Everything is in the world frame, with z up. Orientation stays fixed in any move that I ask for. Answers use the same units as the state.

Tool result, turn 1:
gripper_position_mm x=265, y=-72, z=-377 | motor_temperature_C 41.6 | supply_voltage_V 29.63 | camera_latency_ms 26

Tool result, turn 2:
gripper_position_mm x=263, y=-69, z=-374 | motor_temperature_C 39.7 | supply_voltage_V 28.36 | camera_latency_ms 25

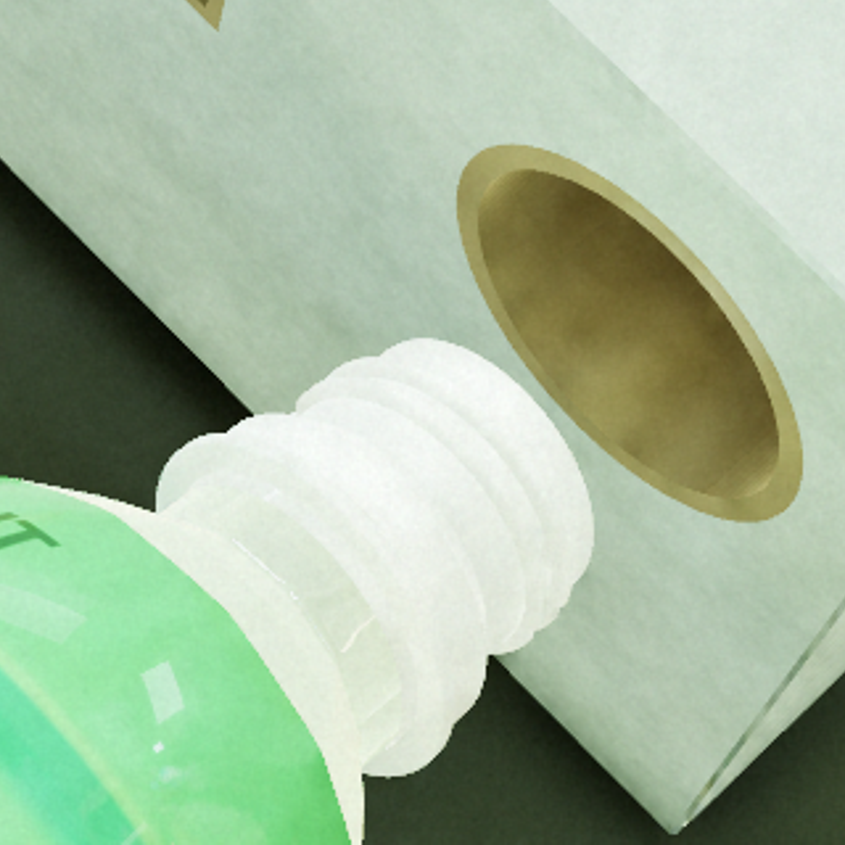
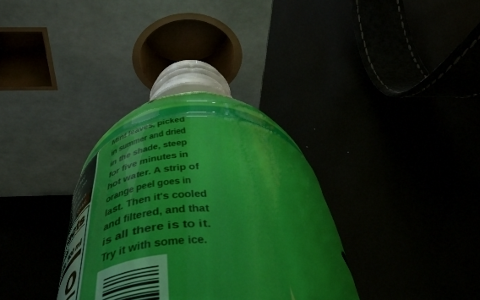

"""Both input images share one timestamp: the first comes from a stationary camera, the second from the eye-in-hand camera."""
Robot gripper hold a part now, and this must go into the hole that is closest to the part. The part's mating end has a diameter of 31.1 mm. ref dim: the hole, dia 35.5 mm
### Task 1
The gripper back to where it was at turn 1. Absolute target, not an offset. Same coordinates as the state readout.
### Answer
x=265, y=-72, z=-377
